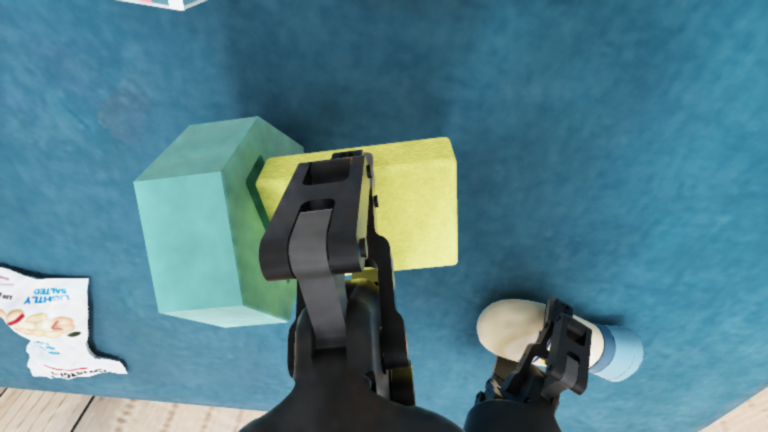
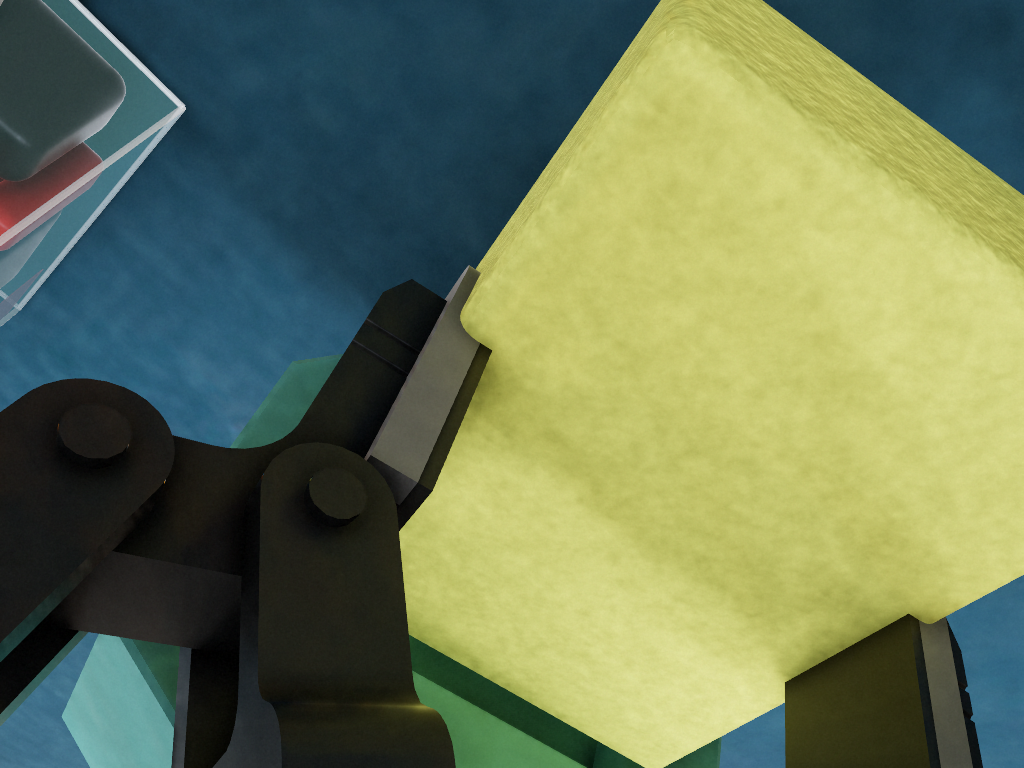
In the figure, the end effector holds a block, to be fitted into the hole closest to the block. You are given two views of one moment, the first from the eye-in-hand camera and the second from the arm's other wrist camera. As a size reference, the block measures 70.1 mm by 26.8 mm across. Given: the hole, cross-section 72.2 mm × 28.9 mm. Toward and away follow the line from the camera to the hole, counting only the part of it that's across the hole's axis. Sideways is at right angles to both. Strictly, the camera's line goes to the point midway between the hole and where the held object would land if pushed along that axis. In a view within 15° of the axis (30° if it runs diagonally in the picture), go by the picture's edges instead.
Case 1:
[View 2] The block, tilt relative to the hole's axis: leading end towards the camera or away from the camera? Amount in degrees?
Towards, 0.6°

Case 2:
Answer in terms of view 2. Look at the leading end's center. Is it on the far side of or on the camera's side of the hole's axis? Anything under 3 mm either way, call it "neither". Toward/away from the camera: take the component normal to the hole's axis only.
neither

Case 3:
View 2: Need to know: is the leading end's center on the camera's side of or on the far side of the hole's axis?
Far side
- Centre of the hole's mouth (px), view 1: [275, 222]
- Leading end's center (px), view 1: [279, 222]
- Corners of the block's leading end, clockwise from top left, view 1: [265, 157], [299, 251], [292, 281], [252, 183]
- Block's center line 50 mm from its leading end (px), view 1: [367, 213]
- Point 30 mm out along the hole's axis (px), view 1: [327, 216]
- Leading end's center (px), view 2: [496, 612]
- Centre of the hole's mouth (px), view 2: [481, 620]
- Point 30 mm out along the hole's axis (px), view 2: [574, 534]
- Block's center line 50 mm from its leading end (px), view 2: [675, 451]
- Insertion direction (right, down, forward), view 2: [-0.48, 0.59, 0.65]
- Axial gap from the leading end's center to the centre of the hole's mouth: 0.0016 m
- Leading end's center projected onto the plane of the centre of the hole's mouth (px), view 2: [491, 616]
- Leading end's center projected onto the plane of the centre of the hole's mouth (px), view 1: [276, 222]
